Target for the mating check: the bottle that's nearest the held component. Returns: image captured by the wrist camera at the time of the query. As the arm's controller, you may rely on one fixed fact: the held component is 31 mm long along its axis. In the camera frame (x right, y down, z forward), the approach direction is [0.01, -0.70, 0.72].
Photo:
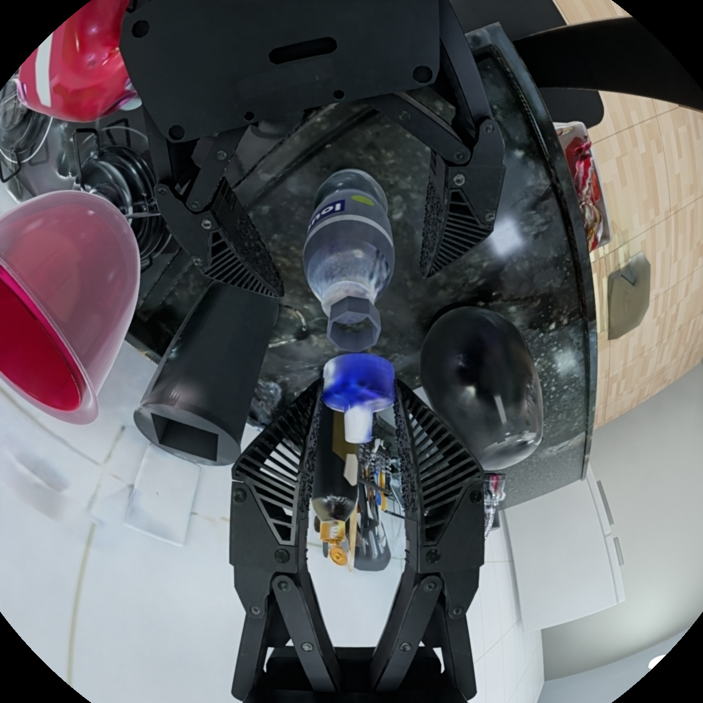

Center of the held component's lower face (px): (358, 369)
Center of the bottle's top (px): (353, 333)
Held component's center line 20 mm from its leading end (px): (358, 414)
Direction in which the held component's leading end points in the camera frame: [0.02, -0.87, 0.50]
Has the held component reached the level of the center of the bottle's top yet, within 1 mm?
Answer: No
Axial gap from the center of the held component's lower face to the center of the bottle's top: 14.4 mm
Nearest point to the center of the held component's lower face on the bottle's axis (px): (353, 356)
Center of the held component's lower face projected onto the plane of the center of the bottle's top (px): (358, 346)
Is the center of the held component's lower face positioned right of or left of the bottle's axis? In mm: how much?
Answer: 2.2 mm right
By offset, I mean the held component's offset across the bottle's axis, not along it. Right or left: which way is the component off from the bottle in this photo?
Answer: It's off to the right.
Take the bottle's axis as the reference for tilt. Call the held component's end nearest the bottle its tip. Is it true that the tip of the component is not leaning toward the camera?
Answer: No
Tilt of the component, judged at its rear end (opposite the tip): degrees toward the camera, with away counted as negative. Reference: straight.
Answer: -16.2°
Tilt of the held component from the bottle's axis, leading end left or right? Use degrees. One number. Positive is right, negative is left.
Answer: 1.0
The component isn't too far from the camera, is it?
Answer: Yes, it is.
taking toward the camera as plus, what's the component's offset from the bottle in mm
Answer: -8.3 mm
